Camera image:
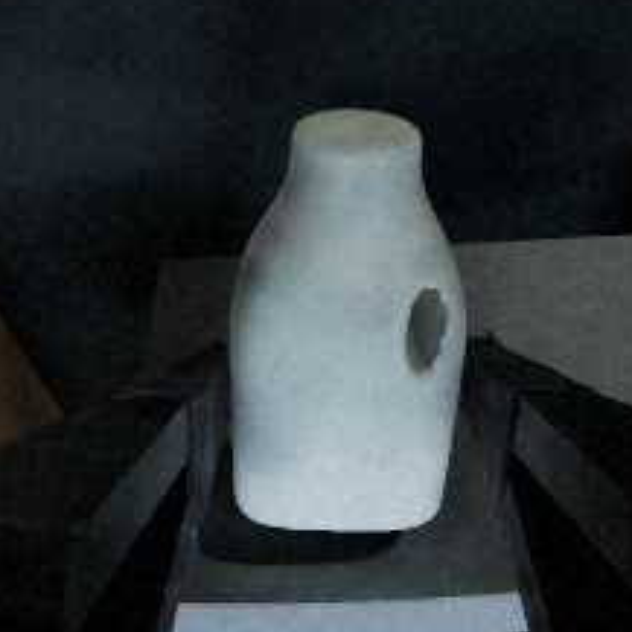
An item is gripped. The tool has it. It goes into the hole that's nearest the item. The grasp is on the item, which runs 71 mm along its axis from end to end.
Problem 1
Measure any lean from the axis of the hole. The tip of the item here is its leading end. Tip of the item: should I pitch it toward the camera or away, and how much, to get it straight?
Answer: Away, 16°
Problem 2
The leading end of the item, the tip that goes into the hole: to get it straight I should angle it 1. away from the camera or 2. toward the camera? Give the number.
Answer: 1
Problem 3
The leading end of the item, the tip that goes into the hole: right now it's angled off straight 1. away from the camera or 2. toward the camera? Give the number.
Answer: 2
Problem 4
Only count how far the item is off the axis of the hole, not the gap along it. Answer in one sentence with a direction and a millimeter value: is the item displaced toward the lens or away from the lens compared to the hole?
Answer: It is displaced 2.3 mm toward the lens.
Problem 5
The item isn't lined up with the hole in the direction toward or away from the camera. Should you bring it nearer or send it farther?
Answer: Farther
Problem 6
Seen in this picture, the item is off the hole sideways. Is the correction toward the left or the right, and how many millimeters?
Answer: Toward the left, 8.6 mm
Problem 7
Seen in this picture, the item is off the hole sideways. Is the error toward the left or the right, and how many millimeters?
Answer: Toward the right, 8.6 mm
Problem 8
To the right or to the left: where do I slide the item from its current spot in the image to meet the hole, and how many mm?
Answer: To the left, 8.6 mm
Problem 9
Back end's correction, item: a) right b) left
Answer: b
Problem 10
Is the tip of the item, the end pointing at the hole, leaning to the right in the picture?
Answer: No
